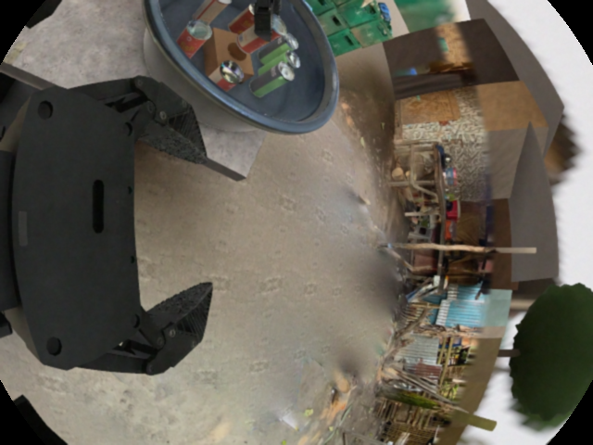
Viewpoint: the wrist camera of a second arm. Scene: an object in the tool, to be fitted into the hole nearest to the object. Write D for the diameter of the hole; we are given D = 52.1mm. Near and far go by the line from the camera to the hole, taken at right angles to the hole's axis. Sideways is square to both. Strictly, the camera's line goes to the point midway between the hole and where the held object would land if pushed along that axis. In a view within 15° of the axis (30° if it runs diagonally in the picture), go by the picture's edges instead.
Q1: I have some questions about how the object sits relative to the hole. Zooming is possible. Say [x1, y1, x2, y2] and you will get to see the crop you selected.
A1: [180, 0, 290, 110]
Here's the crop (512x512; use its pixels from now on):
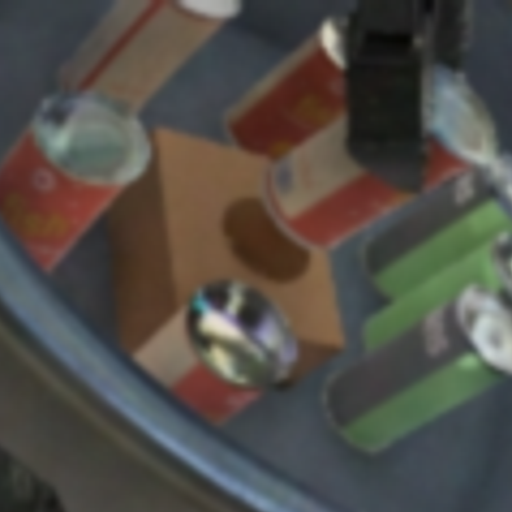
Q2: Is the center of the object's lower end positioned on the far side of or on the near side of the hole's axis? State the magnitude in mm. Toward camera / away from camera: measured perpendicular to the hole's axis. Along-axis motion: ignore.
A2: Unclear from this view: somewhere between 16.0 mm to the near side and 1.0 mm to the near side. A closer look or another angle would help.
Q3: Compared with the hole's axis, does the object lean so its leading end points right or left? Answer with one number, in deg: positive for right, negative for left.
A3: -5
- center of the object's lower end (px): (302, 205)
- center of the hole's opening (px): (266, 239)
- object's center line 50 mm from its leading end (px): (387, 152)
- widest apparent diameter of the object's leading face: 105 px
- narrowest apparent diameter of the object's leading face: 61 px
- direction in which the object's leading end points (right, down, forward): [-0.82, 0.03, 0.57]
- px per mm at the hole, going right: 2.0
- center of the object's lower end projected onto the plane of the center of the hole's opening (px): (254, 245)
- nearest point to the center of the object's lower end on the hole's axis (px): (314, 200)
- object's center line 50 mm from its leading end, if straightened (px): (378, 146)
